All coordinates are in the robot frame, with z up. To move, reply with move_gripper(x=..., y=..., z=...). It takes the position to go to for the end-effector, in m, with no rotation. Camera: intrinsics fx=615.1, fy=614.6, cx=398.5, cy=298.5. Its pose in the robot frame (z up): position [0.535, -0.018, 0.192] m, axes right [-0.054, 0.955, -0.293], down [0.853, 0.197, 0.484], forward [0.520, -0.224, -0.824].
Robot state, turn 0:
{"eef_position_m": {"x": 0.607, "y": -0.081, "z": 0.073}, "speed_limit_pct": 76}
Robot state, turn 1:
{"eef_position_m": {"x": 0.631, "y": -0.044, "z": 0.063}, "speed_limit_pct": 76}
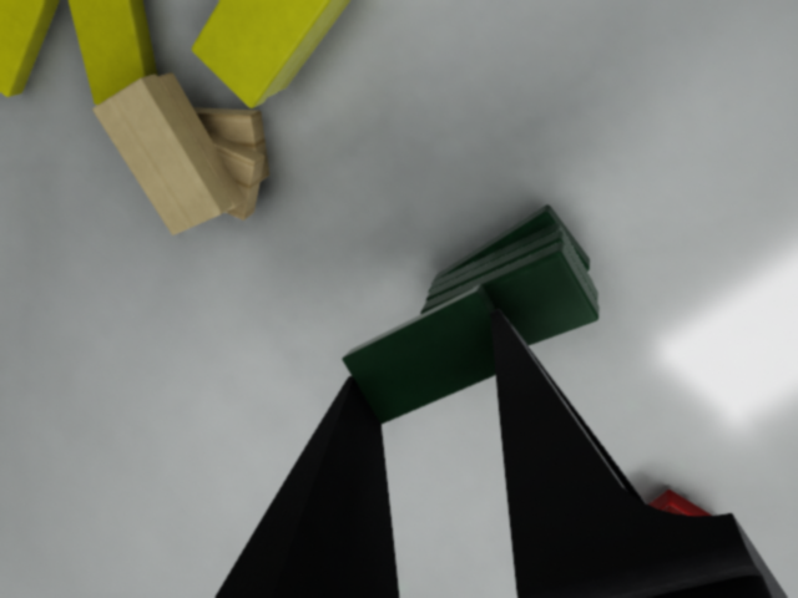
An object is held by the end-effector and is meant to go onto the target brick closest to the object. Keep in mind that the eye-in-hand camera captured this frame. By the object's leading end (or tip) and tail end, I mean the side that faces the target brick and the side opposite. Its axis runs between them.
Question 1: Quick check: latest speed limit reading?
76%

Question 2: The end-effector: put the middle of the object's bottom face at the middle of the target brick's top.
move_gripper(x=0.620, y=-0.027, z=0.056)

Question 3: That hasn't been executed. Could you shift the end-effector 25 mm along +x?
move_gripper(x=0.656, y=-0.044, z=0.063)

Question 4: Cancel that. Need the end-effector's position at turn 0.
{"x": 0.607, "y": -0.081, "z": 0.073}
